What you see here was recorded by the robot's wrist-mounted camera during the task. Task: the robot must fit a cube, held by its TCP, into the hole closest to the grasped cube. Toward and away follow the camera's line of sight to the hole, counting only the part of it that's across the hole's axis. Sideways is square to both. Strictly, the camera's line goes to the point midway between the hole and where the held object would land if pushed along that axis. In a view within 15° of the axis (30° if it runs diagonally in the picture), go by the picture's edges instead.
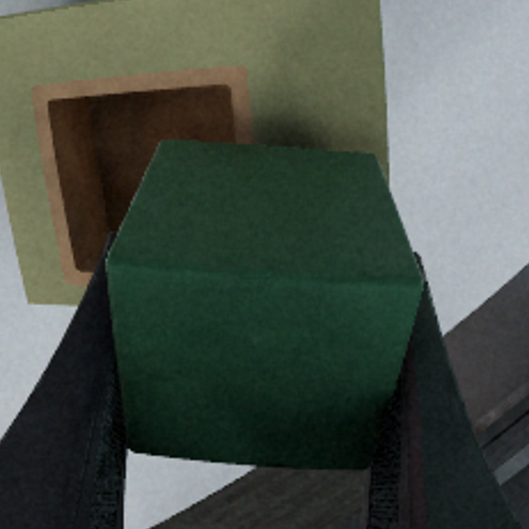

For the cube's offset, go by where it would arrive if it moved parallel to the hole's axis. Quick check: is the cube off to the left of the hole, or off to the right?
It's off to the right.
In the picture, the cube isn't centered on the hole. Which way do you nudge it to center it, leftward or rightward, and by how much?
Leftward, 32.3 mm
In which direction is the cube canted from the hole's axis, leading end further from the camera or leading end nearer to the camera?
nearer
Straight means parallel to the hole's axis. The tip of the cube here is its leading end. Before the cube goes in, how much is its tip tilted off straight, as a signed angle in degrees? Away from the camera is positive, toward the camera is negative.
-7°
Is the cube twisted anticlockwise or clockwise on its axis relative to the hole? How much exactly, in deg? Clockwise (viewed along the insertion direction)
clockwise, 9°
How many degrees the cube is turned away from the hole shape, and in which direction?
9° clockwise
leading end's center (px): [262, 237]
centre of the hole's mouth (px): [145, 185]
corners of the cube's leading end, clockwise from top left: [160, 136], [378, 151], [348, 321], [164, 307]
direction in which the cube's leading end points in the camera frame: [0.09, -0.39, 0.91]
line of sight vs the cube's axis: 32°
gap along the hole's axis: 1.10 cm
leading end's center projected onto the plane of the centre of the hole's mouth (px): [266, 222]
